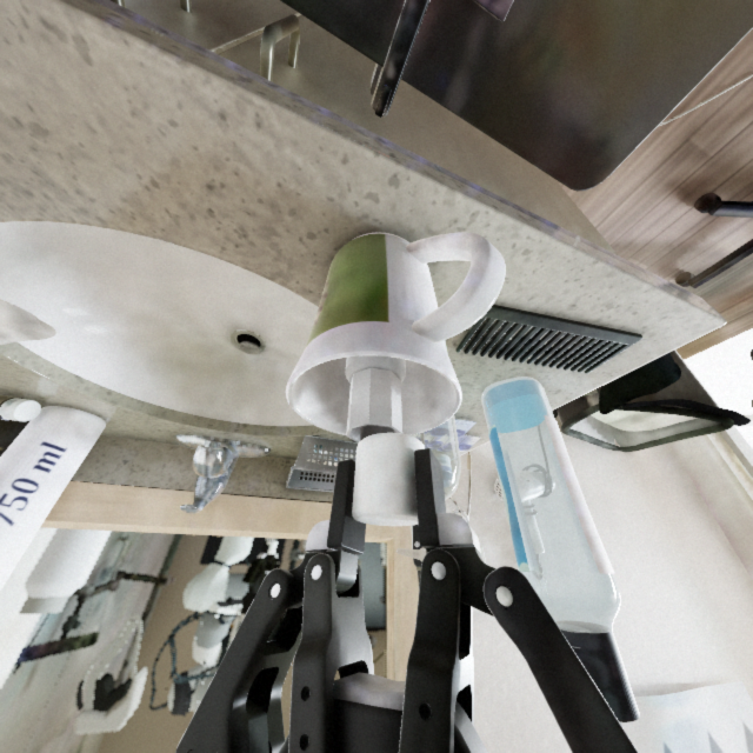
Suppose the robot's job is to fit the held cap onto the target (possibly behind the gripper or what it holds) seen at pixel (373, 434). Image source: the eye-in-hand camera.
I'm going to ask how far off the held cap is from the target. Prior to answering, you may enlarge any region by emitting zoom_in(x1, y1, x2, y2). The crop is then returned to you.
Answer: zoom_in(310, 380, 460, 530)
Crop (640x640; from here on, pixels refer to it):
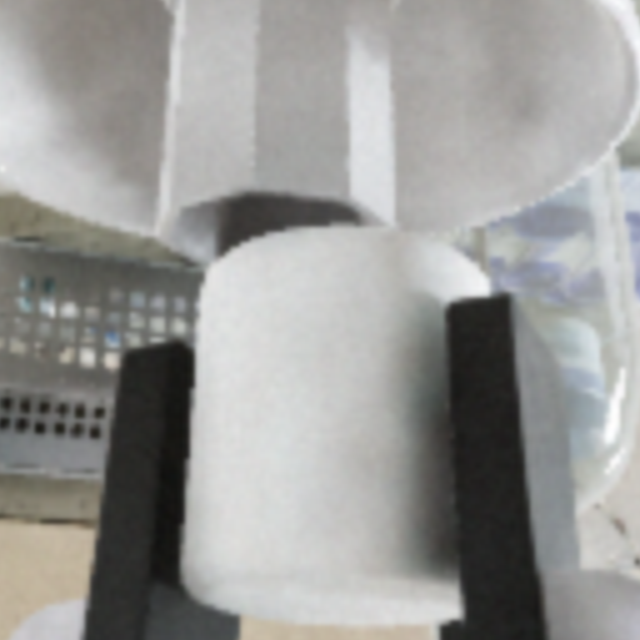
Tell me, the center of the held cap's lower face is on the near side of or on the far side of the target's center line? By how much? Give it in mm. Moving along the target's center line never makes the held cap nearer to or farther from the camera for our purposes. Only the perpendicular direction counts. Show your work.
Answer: Leading end at (345, 282), target at (273, 234)
Gap along the axis ≈ 4.2 mm
Pushed straight on, it lands at (345, 248)
Its miss has a component of 12.9 px to the far side
Scale that way ≈ 3.19 px/mm
Offset = 12.9 / 3.19 = 4.0 mm
So: 4.0 mm to the far side
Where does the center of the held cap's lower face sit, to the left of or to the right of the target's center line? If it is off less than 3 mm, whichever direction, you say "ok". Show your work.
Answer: Leading end at (345, 282), target at (273, 234)
Gap along the axis ≈ 4.2 mm
Pushed straight on, it lands at (345, 248)
Its miss has a component of 71.3 px right
Scale that way ≈ 8.29 px/mm
Offset = 71.3 / 8.29 = 8.6 mm
So: Right
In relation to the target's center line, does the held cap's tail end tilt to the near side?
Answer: Yes
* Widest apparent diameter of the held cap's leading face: 283 px
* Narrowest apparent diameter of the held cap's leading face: 114 px
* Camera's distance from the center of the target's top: 14.2 cm
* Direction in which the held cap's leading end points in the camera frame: [0.04, -0.80, 0.60]
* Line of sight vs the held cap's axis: 67°
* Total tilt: 3°
